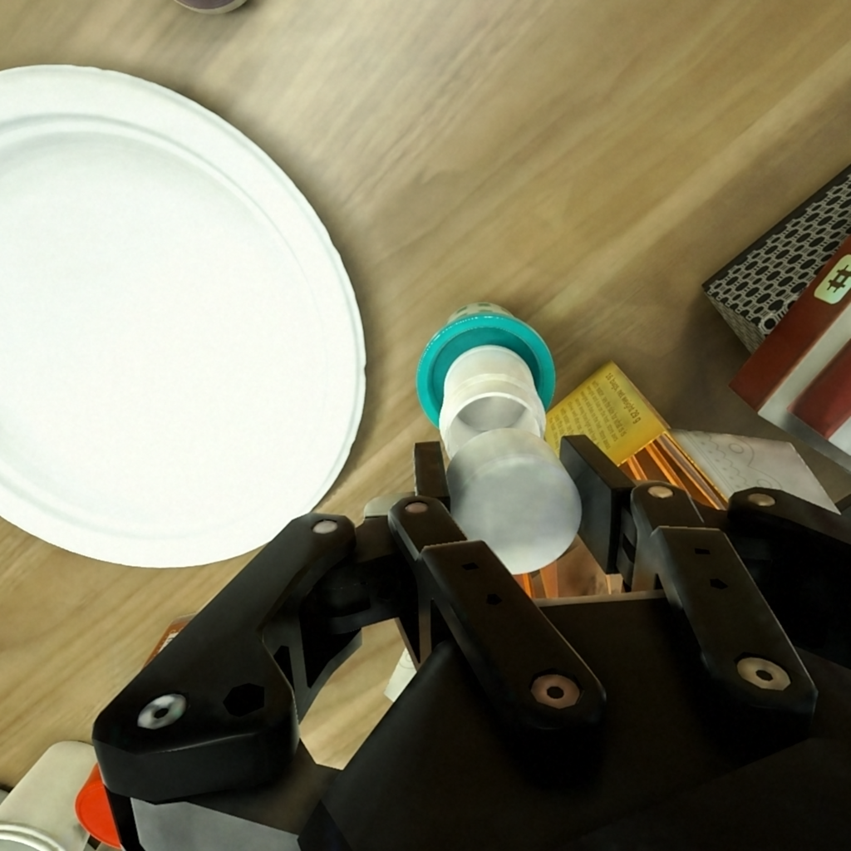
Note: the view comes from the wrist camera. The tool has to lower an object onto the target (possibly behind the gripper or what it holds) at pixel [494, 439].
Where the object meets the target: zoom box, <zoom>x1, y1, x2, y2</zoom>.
<zoom>390, 360, 620, 590</zoom>
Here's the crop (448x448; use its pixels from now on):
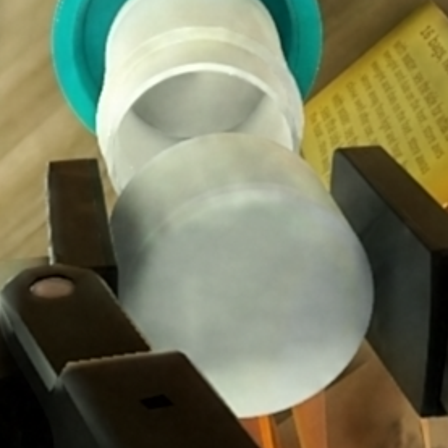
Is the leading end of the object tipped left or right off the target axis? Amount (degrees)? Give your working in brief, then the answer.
Leading end at (220, 241)
20 mm back along its center line: (250, 311)
If it were straight, that would be at (231, 316)
The difference has a component of 20.3 px right
At about 8.06 px/mm, that's 20.3 / 8.06 = 2.5 mm
Its tail end leans asin(2.5 / 20) = 7° that way, so its leading end points left
So: left, 7°
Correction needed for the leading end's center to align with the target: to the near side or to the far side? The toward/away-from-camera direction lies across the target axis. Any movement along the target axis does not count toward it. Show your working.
Leading end at (220, 241), target at (203, 155)
Gap along the axis ≈ 18.7 mm
Pushed straight on, it lands at (212, 184)
Its miss has a component of 29.4 px to the far side
Scale that way ≈ 5.9 px/mm
Offset = 29.4 / 5.9 = 5.0 mm
So: near side
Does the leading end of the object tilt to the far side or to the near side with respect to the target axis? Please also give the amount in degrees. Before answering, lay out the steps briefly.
If it were straight, the object would be seen about 28° from end-on
It's seen about 28° from end-on
Its tail end leans 28 - 28 = 0°
So: 0°
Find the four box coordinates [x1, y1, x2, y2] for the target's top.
[106, 64, 300, 241]
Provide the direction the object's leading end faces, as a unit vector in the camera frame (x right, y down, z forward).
[-0.07, -0.35, 0.93]
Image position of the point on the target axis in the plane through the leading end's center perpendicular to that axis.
(210, 210)
